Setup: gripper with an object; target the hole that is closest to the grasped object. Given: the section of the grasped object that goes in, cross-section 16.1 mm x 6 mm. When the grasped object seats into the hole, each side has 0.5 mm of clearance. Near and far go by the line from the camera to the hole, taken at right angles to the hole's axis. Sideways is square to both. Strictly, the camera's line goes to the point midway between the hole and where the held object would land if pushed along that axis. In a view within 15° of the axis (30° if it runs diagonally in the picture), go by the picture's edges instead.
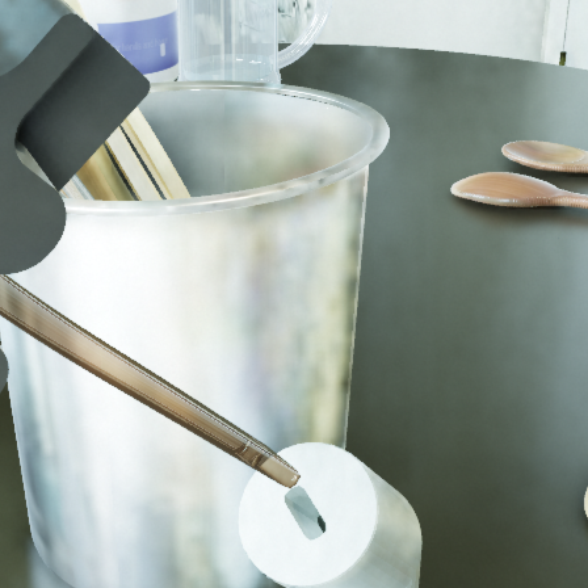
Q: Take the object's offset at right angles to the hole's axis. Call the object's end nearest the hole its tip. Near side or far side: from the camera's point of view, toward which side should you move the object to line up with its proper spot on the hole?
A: Near side

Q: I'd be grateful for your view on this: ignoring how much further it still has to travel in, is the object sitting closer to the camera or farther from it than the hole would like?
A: farther

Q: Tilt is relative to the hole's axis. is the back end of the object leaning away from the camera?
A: no

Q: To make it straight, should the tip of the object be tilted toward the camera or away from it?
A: The tip should be tilted 7.2° toward the camera.

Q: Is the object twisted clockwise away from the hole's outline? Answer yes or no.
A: No

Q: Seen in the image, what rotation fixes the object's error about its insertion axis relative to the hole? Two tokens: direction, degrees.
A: clockwise 17.2

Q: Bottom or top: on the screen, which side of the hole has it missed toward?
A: top
